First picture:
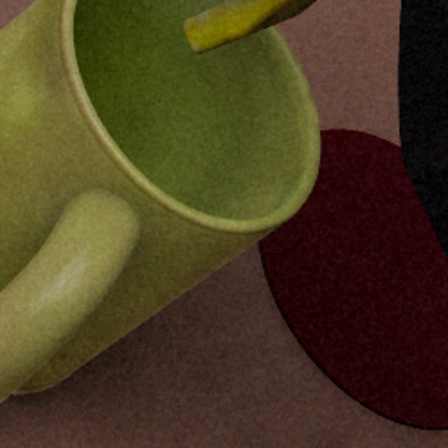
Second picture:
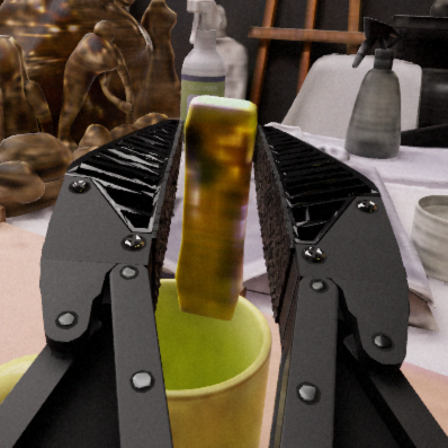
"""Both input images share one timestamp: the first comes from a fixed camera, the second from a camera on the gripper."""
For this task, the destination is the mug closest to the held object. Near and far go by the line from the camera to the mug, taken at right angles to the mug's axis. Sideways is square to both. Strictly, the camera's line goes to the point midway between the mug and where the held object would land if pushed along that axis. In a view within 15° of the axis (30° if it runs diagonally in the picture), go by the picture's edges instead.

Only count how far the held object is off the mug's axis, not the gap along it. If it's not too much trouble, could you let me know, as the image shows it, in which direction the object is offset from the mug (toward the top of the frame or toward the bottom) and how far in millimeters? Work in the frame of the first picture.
Toward the top of the frame, 7.9 mm
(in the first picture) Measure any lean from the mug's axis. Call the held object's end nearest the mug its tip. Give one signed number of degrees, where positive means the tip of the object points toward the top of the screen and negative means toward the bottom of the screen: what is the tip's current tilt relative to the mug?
12
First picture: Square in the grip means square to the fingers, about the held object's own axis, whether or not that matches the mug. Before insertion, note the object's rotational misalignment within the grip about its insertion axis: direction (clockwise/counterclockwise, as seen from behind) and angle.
Clockwise, 11°
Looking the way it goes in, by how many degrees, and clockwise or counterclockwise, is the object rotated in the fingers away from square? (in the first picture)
It's rotated 11° clockwise away from square.
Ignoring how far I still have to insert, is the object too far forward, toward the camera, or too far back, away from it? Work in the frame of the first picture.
It's too far back.
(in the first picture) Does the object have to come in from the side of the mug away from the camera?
Yes
